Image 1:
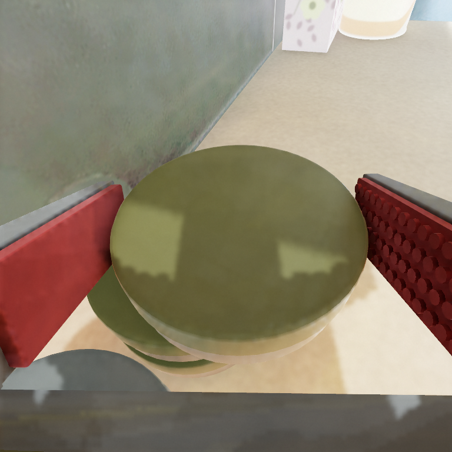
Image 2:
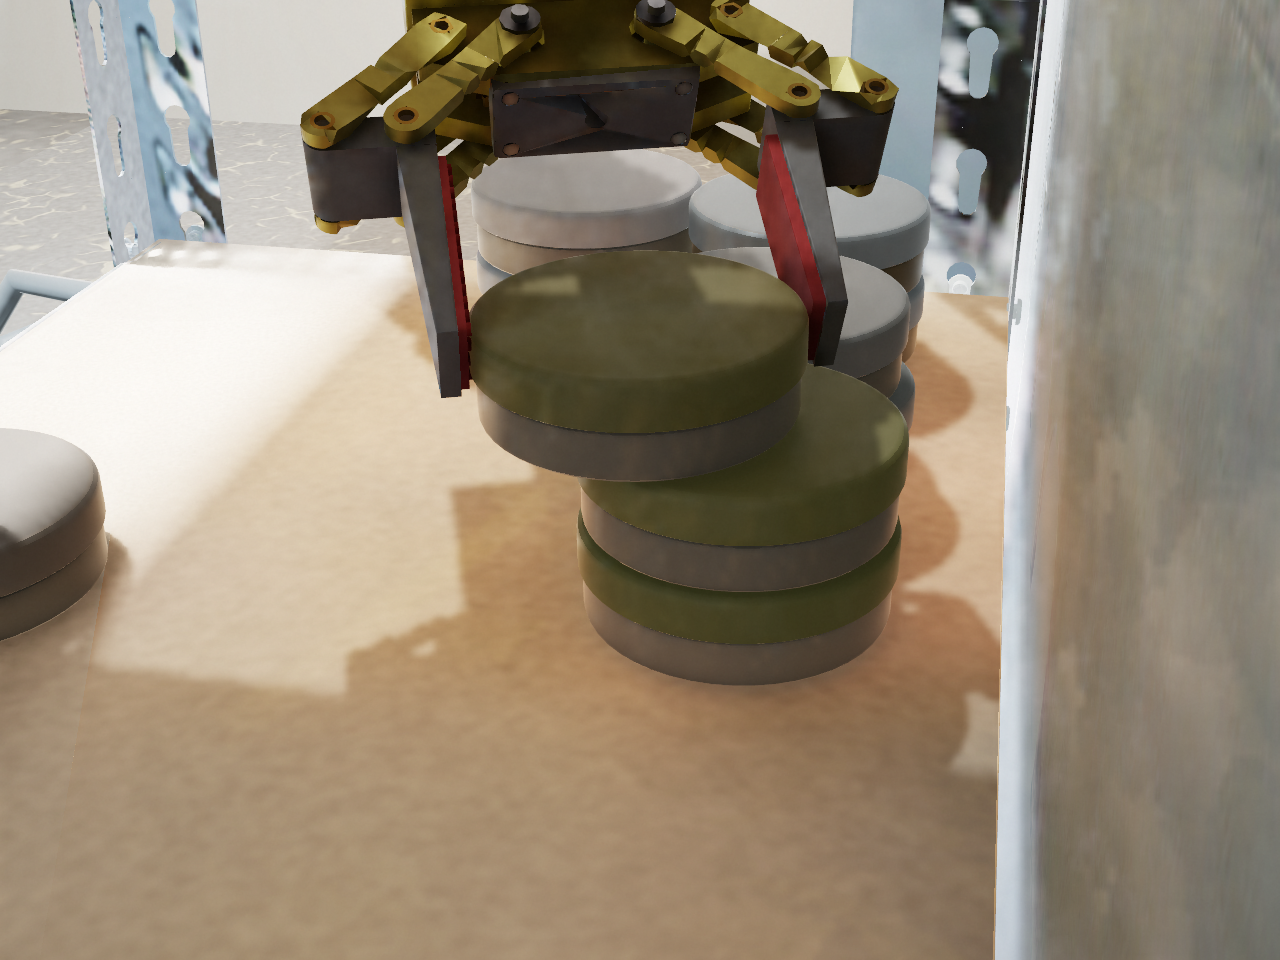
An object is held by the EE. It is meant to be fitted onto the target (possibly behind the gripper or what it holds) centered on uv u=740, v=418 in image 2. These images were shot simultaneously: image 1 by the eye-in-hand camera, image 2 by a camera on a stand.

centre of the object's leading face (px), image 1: [237, 258]
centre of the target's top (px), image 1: [181, 244]
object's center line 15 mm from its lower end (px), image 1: [236, 232]
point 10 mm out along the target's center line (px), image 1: [176, 229]
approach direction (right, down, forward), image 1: [0.07, 0.65, 0.76]
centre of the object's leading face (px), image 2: [639, 406]
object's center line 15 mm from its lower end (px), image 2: [638, 349]
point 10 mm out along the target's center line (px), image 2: [741, 380]
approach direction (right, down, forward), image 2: [0.01, 0.88, 0.47]
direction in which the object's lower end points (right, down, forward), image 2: [0.02, 0.87, 0.49]
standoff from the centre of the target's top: 1.3 mm
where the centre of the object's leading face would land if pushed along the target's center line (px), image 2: [639, 411]
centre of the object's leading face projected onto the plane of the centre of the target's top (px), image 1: [237, 260]

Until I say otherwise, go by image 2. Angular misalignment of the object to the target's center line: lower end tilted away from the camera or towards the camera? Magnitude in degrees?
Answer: 1.3° away

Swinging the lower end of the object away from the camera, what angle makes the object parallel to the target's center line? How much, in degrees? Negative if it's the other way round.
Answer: -1.3

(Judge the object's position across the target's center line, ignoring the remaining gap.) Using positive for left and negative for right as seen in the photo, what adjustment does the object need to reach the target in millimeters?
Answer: -24.1 mm

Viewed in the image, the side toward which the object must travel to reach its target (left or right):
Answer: Right

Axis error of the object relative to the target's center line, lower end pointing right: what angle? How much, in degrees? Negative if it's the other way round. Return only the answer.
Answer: 0.8

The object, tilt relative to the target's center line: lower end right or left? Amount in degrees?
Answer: 0.8° right

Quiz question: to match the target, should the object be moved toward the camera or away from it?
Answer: Toward it

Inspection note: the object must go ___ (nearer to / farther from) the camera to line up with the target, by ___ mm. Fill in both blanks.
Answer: Nearer to, 3.4 mm

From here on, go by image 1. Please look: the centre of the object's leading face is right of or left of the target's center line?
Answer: right

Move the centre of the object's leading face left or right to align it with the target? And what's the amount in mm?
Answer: 20.7 mm left
